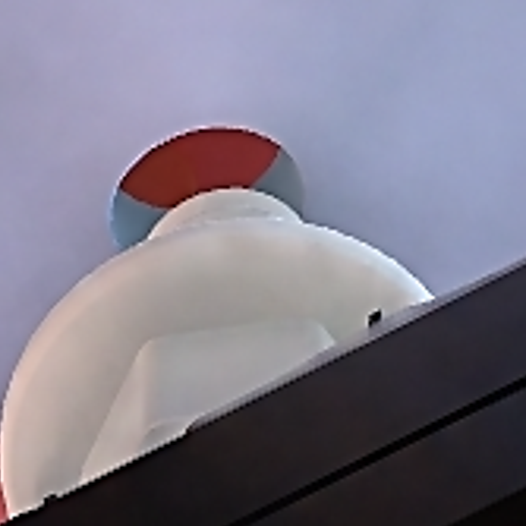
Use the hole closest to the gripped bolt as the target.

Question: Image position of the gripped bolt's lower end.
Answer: (229, 254)
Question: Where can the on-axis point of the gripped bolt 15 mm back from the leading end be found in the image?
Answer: (238, 351)
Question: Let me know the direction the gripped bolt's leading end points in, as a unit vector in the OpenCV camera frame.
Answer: [-0.15, -0.25, 0.96]
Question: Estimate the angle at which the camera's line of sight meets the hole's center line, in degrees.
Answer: 40
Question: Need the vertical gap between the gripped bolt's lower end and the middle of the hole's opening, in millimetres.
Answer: 2.0
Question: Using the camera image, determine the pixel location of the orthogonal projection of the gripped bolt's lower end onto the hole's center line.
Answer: (212, 222)
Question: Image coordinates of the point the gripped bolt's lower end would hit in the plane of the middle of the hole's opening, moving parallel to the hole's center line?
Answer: (225, 238)
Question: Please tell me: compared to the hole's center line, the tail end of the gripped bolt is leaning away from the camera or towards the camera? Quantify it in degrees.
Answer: 14° towards
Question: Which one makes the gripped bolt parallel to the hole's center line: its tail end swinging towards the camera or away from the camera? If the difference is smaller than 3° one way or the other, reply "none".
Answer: away
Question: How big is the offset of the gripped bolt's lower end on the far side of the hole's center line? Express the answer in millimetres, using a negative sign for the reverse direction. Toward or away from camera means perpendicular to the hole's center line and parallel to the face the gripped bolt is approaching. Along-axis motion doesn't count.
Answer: 3.7
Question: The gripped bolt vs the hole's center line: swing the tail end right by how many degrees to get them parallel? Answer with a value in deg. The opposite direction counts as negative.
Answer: 4
